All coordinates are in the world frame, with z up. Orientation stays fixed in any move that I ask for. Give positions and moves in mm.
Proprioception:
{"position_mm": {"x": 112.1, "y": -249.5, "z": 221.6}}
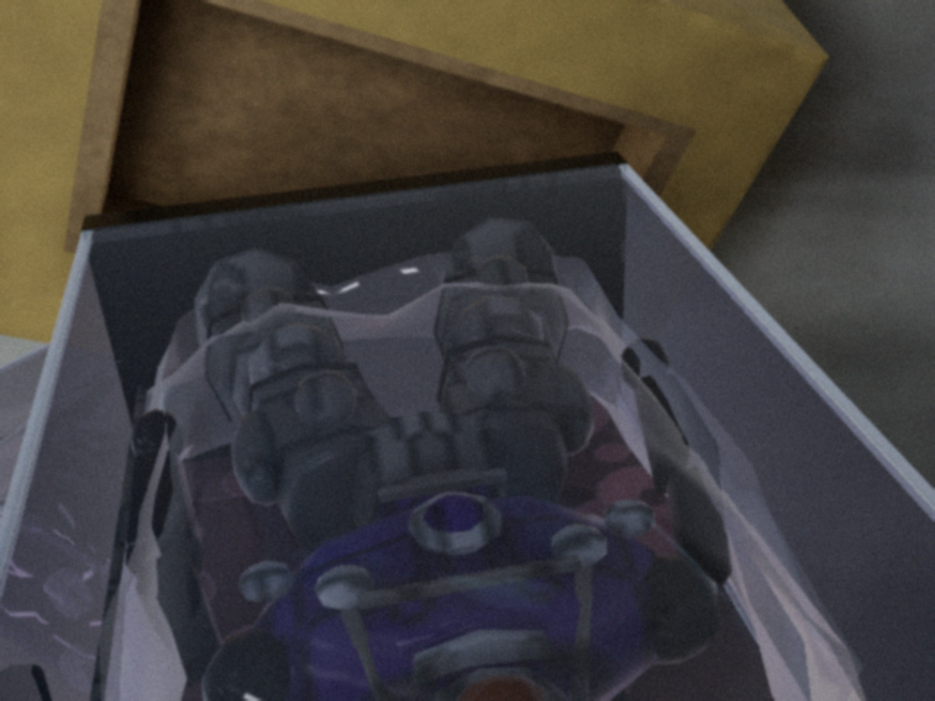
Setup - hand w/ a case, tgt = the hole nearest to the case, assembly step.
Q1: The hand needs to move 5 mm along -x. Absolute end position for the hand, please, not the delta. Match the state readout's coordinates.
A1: {"x": 107.1, "y": -249.5, "z": 221.6}
